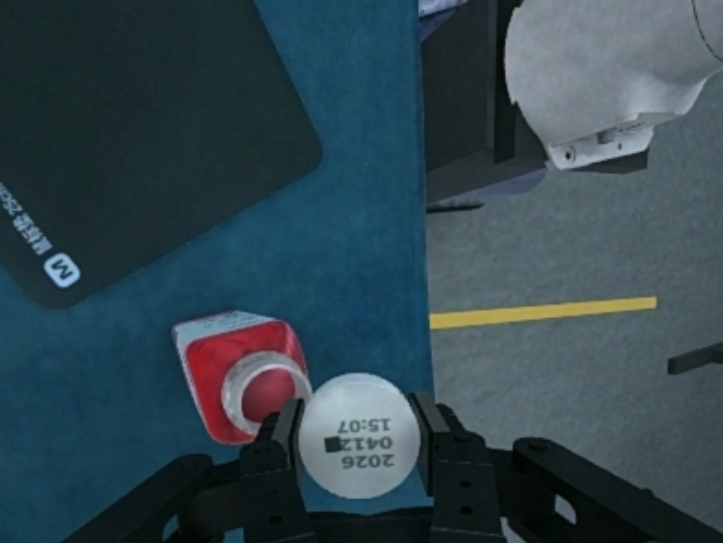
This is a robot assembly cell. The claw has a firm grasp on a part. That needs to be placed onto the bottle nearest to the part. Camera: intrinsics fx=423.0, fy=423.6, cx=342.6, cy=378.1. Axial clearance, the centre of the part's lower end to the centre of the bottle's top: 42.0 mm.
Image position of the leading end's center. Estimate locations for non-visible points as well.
(357, 427)

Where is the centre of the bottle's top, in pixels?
(276, 402)

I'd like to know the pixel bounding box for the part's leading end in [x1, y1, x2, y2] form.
[301, 372, 413, 480]

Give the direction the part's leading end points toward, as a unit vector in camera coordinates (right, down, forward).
[0.00, -0.17, 0.99]

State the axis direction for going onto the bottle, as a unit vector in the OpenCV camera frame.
[-0.42, -0.18, 0.89]

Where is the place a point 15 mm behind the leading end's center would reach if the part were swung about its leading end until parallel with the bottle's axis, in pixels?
(378, 441)

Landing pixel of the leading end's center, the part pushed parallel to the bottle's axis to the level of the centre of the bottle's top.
(315, 401)

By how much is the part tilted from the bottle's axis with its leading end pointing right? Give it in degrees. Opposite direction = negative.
25

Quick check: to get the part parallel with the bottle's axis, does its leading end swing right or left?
left
